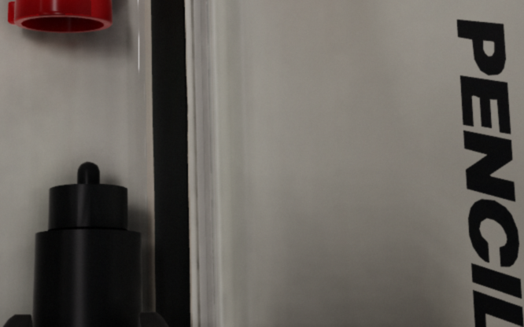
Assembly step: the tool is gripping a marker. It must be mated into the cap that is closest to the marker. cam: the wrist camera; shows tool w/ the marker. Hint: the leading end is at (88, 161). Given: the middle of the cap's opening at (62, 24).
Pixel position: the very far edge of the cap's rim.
(63, 31)

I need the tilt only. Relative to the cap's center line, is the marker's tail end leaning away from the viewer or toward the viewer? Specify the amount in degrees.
12 deg toward

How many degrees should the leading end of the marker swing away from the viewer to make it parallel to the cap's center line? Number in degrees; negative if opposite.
-12

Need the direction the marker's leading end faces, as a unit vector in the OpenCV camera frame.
[-0.01, -0.95, 0.31]

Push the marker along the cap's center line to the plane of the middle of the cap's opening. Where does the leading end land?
(89, 22)

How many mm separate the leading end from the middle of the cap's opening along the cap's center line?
24.9 mm

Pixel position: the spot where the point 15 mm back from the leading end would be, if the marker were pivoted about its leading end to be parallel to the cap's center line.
(88, 248)

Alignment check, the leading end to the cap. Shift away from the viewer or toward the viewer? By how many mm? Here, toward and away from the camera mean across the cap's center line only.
2.3 mm away

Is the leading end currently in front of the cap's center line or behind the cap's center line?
in front

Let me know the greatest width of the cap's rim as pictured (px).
82

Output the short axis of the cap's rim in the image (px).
15

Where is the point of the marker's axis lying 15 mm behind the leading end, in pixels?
(87, 249)

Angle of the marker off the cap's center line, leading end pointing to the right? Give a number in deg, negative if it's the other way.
0

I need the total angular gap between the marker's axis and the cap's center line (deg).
12
